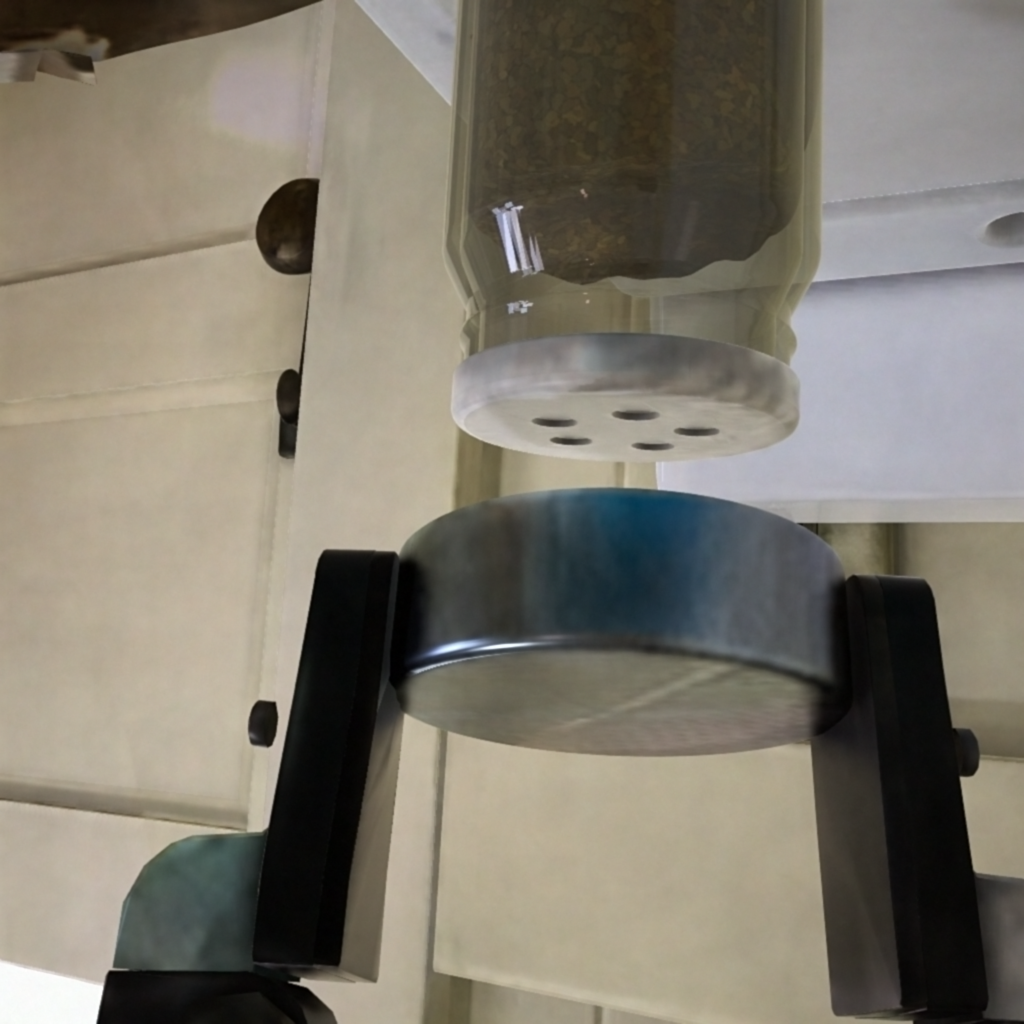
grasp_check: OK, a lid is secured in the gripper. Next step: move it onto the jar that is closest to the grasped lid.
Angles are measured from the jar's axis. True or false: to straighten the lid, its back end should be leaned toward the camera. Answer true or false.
false
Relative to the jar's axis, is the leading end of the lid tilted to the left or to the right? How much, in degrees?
left, 1 deg
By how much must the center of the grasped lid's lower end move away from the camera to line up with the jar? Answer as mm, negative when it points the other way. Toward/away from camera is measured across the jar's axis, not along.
8.8
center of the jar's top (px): [621, 431]
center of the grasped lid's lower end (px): [616, 576]
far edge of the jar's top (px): [620, 464]
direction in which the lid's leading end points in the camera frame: [0.06, -0.92, 0.40]
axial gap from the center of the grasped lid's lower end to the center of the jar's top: 17.1 mm
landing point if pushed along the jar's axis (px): [622, 413]
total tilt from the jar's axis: 15 deg
